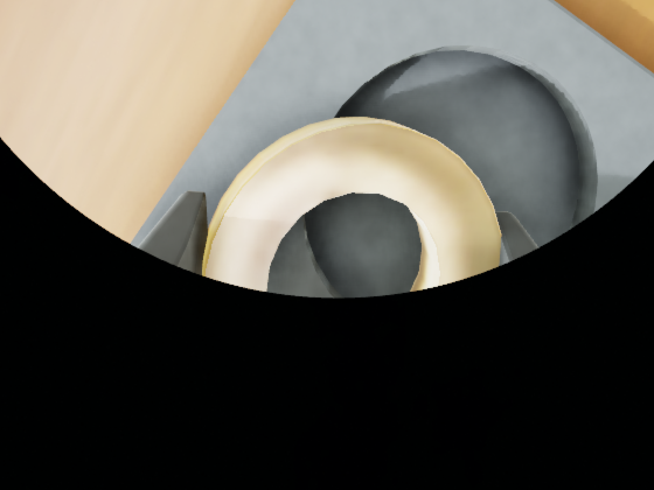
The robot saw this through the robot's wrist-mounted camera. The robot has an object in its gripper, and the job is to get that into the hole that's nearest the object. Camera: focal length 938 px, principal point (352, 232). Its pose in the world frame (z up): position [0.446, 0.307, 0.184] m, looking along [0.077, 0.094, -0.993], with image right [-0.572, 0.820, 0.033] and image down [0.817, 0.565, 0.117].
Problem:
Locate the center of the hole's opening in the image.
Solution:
(450, 196)
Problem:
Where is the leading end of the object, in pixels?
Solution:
(340, 259)
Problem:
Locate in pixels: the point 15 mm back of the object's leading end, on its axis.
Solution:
(341, 277)
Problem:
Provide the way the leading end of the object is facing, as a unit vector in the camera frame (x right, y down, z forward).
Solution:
[-0.03, -0.15, 0.99]
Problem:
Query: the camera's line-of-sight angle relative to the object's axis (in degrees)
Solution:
10 degrees
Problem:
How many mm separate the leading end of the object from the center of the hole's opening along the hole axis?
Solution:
Hard to tell from nearly end-on: roughly 0 to 12 mm. A look from the side would help.
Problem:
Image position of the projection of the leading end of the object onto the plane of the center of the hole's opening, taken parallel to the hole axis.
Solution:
(339, 251)
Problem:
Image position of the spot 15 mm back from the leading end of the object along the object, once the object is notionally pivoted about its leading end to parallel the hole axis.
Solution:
(342, 274)
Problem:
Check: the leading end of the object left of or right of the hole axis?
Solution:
left
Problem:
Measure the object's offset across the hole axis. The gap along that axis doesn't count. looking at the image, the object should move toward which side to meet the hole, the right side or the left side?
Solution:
the right side
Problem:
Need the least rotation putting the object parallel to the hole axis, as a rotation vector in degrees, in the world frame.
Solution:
[1, -2, 0]
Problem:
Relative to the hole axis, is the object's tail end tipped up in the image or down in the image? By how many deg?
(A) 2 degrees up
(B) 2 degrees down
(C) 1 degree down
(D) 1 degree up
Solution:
B
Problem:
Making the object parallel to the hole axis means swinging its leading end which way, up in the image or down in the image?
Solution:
down
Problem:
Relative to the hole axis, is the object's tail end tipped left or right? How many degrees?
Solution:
0 degrees
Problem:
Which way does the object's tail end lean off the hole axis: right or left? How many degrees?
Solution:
0 degrees
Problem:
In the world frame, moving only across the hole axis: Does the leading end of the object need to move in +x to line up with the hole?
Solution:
no
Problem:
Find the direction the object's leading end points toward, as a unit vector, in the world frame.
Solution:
[-0.03, -0.01, -1.00]
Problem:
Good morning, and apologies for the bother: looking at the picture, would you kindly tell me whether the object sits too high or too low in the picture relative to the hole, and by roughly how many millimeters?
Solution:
Too low, by 9.3 mm
